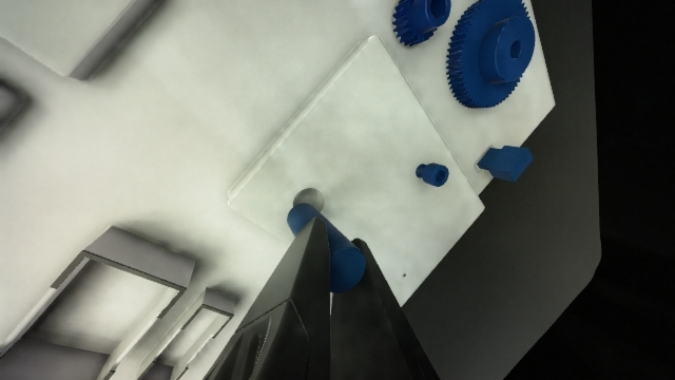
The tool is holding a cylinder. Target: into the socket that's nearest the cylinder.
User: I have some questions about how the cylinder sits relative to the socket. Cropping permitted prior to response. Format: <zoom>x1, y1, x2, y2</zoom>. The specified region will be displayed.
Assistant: <zoom>230, 150, 390, 310</zoom>
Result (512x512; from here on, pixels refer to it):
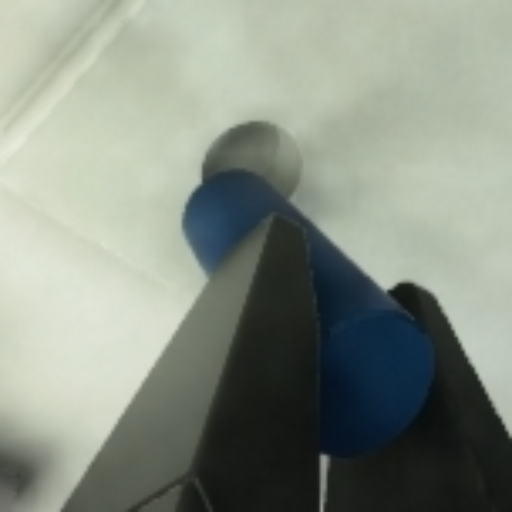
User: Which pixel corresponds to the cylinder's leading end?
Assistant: (231, 216)
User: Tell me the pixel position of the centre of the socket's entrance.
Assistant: (253, 171)
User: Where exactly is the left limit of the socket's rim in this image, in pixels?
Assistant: (202, 178)
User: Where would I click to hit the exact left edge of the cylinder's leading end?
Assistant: (181, 225)
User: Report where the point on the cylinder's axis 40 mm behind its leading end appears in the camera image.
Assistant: (330, 341)
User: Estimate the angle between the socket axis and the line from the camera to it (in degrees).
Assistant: 26°
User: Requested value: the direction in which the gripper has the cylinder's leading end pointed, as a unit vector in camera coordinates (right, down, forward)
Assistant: [-0.41, -0.23, 0.88]
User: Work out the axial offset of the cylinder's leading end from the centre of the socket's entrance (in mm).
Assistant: 2.8 mm
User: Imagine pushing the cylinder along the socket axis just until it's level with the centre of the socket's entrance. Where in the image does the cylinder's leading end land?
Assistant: (227, 209)
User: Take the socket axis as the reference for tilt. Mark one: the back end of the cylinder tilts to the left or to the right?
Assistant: right
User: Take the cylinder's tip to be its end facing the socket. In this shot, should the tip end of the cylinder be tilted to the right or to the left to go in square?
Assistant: It should be tilted to the right.
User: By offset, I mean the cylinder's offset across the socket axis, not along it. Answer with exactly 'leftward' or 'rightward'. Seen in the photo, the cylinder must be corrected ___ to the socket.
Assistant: rightward
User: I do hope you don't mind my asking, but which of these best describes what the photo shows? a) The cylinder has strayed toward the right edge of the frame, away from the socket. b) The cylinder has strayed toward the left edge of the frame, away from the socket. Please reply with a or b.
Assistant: b
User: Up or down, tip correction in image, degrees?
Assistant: Up 4°
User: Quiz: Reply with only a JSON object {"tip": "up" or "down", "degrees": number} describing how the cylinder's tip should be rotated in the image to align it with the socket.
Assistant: {"tip": "up", "degrees": 4}
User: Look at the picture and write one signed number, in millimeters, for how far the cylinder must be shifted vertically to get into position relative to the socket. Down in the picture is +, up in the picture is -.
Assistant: -6.1 mm
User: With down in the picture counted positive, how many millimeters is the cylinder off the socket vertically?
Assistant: 6.1 mm
